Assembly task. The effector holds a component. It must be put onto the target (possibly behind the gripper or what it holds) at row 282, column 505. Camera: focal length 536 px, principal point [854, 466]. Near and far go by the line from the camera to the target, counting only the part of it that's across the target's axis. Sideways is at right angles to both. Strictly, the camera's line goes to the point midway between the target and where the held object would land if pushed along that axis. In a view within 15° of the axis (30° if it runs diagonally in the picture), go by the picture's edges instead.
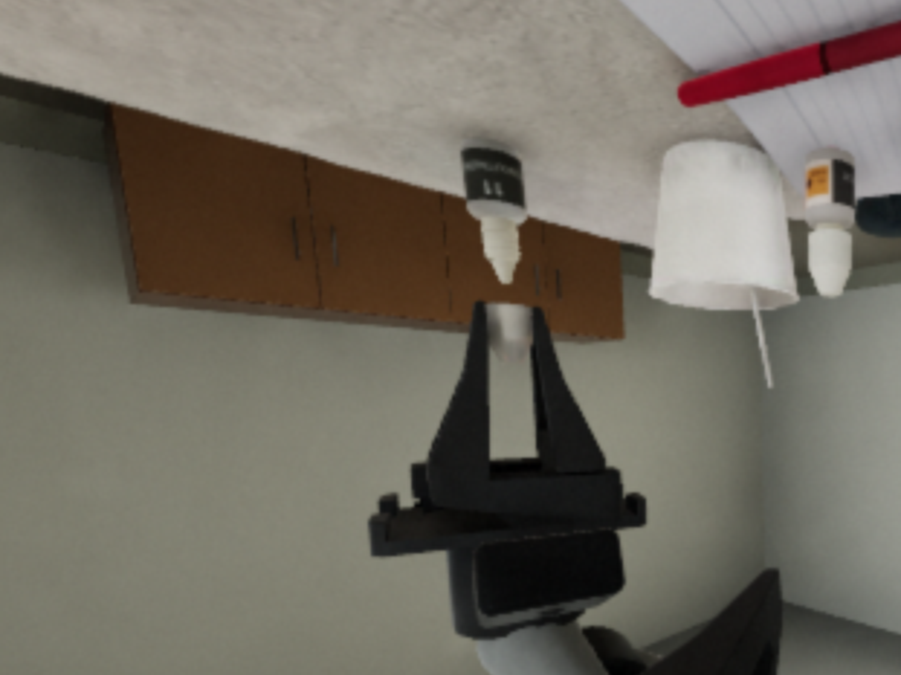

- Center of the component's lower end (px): [506, 306]
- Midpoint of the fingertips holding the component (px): [508, 303]
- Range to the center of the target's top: 29.8 cm
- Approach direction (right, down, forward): [0.00, -0.99, -0.12]
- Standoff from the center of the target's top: 9.8 mm
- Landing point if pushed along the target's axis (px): [505, 283]

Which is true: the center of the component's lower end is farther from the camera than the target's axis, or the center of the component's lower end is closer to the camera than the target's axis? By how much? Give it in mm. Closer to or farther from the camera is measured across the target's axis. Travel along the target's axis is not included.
Unclear from this view: probably between 22.0 mm closer and 8.0 mm farther. I'd look again from closer, or from another side.
